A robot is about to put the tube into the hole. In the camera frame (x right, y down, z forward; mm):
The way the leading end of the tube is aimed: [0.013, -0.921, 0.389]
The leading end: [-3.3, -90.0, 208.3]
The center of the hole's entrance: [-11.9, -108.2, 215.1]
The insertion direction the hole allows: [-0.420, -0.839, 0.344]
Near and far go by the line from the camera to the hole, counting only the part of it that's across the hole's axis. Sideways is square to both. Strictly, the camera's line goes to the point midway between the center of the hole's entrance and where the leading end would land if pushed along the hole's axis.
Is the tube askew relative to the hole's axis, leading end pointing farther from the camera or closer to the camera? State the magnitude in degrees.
Farther, 11°

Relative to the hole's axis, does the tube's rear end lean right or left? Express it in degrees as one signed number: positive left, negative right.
23

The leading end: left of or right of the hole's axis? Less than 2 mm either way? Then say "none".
none
